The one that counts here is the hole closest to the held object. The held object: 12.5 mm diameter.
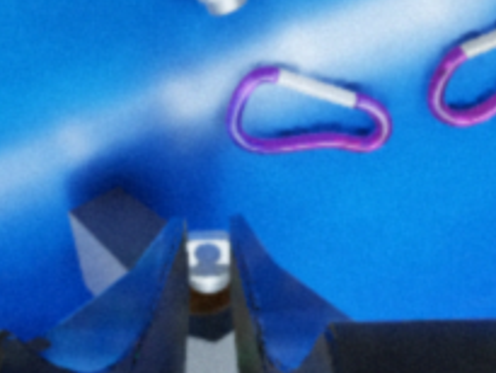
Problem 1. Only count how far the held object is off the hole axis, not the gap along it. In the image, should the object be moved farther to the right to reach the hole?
No

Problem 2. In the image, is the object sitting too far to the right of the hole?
Yes

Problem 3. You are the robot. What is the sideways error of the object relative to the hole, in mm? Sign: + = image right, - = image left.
+1.7 mm
